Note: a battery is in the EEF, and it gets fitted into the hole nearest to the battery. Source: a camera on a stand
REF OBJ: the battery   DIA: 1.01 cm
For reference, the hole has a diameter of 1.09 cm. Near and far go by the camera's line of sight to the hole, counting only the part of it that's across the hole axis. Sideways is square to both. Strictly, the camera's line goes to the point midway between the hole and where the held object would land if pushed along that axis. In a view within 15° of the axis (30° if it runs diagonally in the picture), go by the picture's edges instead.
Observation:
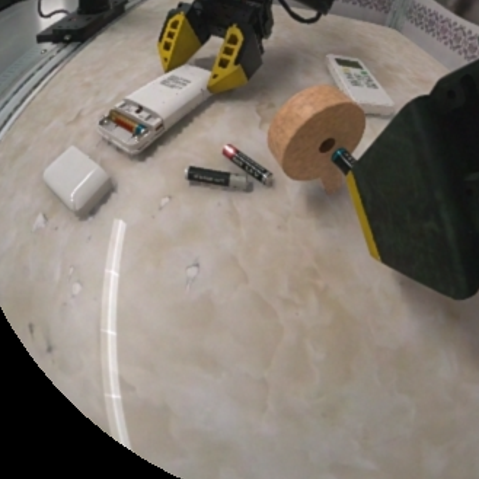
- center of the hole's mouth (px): (327, 145)
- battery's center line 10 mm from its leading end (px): (348, 166)
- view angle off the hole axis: 57°
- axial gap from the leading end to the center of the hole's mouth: 7.0 mm
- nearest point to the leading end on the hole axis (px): (334, 153)
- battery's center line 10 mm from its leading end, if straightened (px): (348, 166)
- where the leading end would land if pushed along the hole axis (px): (330, 145)
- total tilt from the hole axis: 0°
